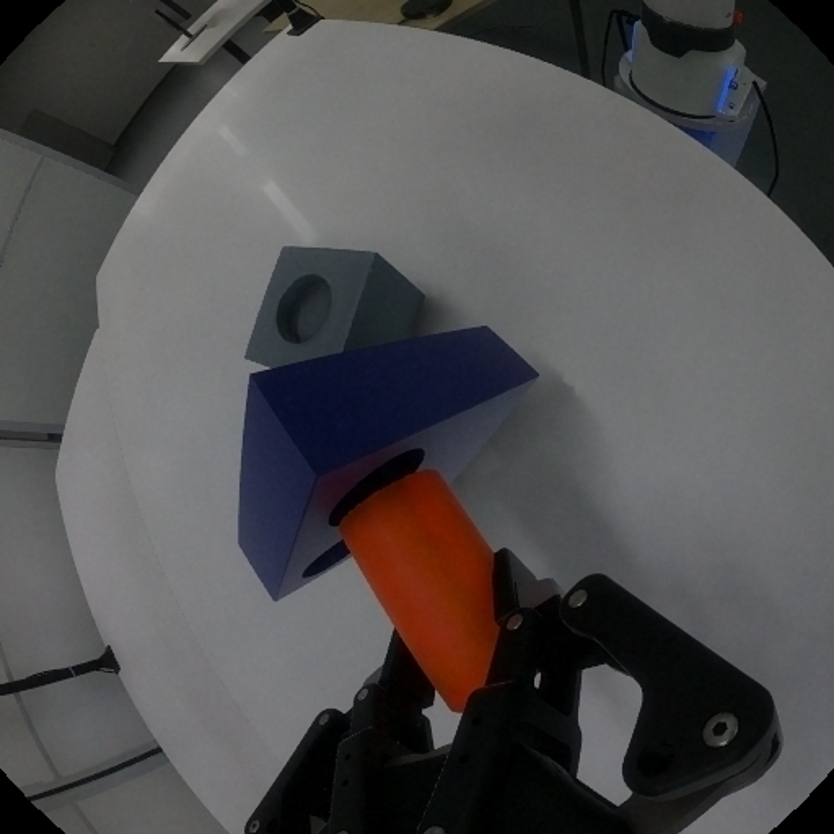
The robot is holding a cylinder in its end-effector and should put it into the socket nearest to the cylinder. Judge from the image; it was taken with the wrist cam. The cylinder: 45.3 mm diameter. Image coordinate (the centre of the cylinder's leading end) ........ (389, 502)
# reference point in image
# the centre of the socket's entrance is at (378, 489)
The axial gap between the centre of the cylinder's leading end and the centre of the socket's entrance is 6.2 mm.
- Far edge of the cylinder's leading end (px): (397, 513)
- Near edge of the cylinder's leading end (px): (379, 489)
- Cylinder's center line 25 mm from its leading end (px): (423, 557)
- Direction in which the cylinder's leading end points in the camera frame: [-0.52, -0.76, 0.40]
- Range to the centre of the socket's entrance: 14.5 cm
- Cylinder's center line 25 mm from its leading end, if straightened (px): (430, 552)
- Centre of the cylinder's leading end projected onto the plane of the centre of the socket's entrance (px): (380, 490)
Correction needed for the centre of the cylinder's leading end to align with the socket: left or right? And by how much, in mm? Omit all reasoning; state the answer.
0 mm
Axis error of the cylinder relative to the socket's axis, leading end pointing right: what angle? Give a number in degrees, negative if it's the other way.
7
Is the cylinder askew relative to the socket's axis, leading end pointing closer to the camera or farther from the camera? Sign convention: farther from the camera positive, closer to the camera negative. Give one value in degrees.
3
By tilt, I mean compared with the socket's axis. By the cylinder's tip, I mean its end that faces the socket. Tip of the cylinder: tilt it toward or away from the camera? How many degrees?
Toward, 3°
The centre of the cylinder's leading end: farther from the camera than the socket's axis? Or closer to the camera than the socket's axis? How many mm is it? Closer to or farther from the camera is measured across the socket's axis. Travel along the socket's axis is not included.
Unclear from this view: somewhere between 5 mm closer and 6 mm farther. I'd look again from closer, or from another side.
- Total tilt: 8°
